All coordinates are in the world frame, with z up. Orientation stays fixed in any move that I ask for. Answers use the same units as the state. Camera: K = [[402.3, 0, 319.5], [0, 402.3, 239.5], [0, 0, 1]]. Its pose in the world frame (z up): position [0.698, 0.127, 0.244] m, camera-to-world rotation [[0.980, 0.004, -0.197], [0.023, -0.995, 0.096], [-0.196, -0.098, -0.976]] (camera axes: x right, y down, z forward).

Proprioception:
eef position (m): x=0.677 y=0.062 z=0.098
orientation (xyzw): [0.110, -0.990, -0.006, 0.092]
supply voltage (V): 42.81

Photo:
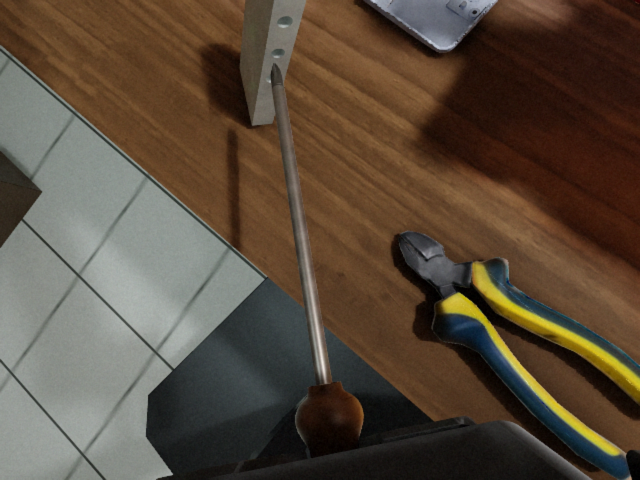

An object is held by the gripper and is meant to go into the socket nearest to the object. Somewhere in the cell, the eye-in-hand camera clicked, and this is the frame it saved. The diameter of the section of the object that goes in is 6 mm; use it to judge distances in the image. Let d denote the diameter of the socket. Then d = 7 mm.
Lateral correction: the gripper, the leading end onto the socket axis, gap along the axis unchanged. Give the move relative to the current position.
x=0.002 y=0.001 z=-0.002
